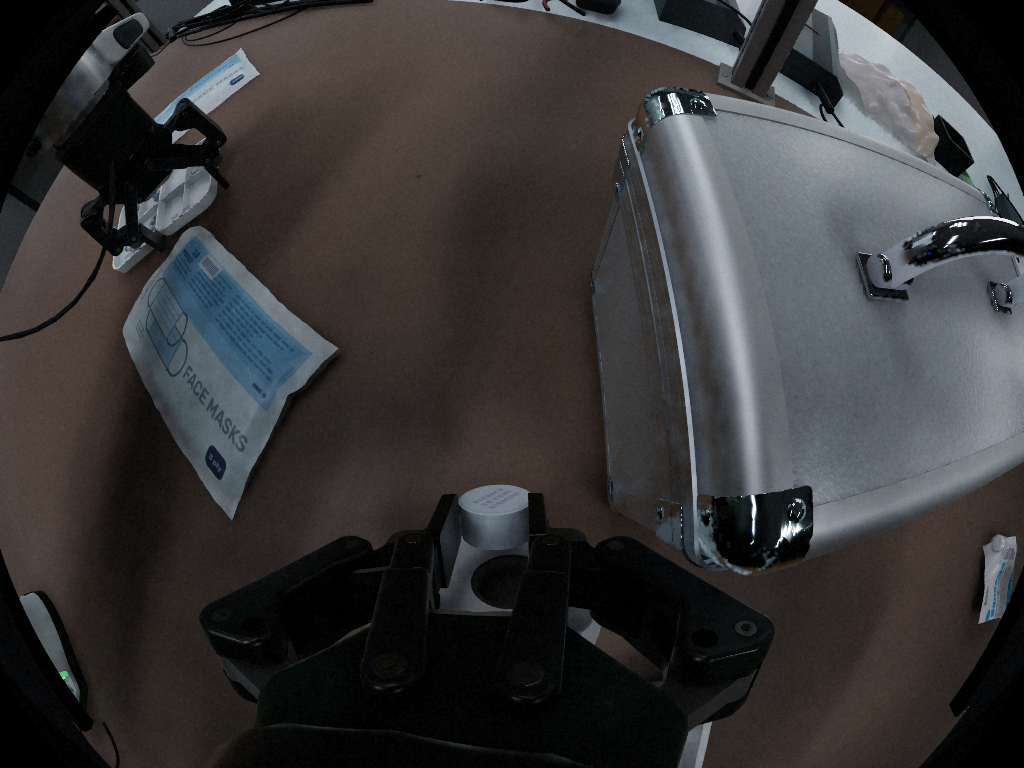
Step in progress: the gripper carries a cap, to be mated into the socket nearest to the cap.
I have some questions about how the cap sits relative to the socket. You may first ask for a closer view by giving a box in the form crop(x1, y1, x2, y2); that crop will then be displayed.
crop(380, 470, 570, 660)
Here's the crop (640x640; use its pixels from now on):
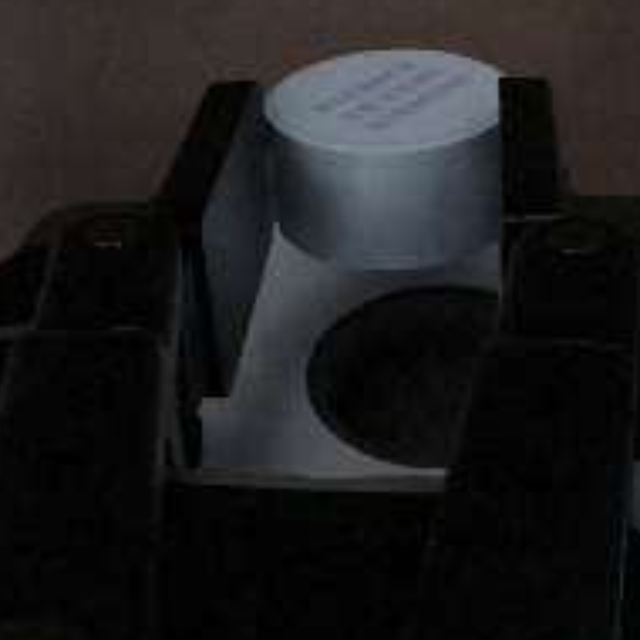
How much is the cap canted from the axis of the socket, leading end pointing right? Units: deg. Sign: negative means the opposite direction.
0
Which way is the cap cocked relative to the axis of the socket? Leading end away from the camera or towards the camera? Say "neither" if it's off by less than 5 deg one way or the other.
towards
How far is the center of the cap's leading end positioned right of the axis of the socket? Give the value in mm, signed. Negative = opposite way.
-4
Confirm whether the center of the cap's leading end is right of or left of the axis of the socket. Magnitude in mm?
4 mm left
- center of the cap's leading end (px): (397, 208)
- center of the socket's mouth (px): (440, 370)
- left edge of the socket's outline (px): (319, 376)
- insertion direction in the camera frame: [0.03, 0.96, 0.29]
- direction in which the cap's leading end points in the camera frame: [0.05, 0.99, 0.13]
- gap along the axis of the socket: 29 mm
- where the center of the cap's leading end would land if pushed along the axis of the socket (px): (409, 375)
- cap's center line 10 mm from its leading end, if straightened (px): (393, 143)
